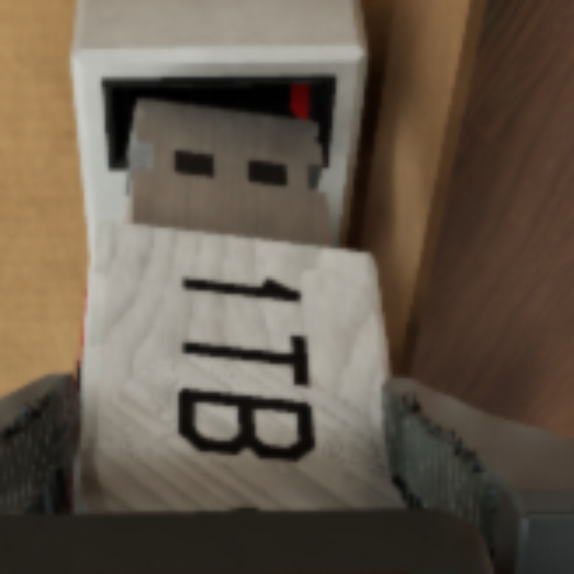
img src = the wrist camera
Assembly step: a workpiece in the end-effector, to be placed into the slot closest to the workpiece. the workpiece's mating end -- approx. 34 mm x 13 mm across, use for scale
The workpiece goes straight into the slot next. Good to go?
Not yet. Roll the workpiece 10 degrees anticlockwise, as seen from its back end. Then push it straight in.
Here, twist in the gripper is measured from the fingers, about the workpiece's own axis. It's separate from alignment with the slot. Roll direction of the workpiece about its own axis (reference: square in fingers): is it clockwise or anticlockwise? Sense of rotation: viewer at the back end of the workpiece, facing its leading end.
Clockwise
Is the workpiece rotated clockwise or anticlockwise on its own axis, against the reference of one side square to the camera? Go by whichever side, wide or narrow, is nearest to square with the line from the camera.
Clockwise
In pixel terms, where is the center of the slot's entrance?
(218, 124)
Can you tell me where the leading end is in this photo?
(221, 131)
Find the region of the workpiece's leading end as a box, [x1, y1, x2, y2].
[129, 93, 317, 168]
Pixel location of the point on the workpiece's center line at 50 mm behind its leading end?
(227, 328)
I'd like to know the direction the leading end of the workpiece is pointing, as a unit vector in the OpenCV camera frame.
[0.02, -0.75, 0.66]
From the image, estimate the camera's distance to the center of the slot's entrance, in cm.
24.1 cm
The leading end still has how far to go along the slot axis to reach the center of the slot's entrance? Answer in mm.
2.2 mm
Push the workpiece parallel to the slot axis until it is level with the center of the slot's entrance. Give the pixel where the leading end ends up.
(221, 124)
